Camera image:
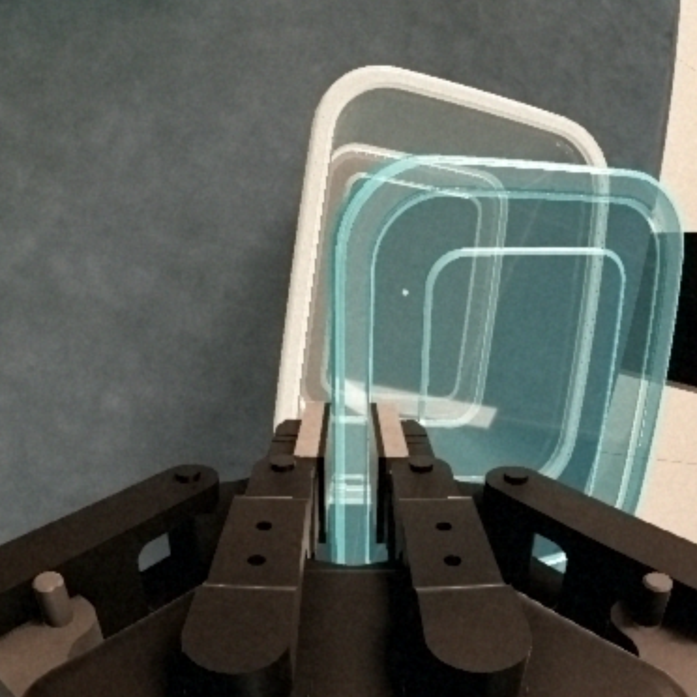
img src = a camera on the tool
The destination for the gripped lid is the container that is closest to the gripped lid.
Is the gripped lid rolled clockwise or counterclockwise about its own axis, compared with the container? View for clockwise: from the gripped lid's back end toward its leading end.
Counterclockwise

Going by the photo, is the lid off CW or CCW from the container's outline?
It's off 10° CCW.

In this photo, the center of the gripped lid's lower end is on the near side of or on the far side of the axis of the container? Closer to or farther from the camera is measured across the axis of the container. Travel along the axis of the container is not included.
Far side

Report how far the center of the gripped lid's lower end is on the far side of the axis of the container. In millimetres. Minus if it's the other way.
15.3

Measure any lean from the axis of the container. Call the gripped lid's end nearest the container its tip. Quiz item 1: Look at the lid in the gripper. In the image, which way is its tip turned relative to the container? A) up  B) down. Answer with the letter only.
A

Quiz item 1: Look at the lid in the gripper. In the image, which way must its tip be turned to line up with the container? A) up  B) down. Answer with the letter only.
B

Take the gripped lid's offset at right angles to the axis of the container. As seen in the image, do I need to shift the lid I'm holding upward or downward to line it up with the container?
upward

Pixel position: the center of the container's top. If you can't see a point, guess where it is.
[465, 298]

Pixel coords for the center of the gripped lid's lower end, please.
[513, 400]

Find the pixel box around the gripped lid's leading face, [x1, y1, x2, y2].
[329, 152, 673, 614]

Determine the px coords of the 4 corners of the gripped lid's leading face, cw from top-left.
[329, 152], [673, 175], [614, 545], [332, 614]

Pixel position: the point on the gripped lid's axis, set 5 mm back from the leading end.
[521, 406]

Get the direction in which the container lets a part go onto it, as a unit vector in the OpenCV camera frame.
[-0.32, -0.10, 0.94]

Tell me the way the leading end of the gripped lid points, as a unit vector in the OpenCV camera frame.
[-0.29, -0.26, 0.92]

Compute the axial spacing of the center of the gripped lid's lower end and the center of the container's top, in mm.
20.6 mm

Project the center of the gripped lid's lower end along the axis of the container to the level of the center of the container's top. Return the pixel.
[482, 387]

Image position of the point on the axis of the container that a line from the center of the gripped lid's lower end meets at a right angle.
[497, 302]

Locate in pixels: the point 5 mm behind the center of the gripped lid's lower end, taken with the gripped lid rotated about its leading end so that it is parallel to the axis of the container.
[522, 403]
